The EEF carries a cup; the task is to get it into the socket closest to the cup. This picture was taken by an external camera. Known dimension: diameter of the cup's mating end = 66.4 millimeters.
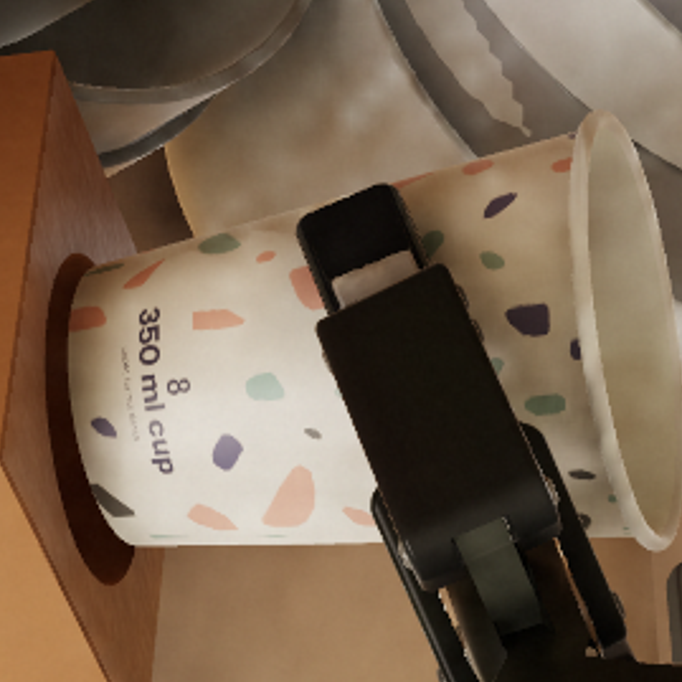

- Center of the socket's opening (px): (95, 419)
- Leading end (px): (119, 405)
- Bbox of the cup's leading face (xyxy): [67, 265, 167, 546]
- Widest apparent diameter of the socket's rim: 334 px
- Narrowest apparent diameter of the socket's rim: 92 px
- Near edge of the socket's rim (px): (48, 425)
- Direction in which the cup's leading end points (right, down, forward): [-0.95, 0.12, 0.29]
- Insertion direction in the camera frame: [-0.97, 0.09, 0.23]
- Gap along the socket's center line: 4.6 mm
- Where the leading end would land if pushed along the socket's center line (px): (98, 408)
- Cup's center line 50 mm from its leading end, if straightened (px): (352, 381)
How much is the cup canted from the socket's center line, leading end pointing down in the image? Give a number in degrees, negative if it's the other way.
+2
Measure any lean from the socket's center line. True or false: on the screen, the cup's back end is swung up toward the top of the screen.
True
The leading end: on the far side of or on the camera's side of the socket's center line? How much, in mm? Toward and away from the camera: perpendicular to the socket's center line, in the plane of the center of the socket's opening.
Far side, 2.6 mm
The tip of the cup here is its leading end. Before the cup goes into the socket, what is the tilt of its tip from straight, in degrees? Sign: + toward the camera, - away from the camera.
-4°
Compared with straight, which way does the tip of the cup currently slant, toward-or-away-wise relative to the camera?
Away from the camera
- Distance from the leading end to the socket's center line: 3.5 mm
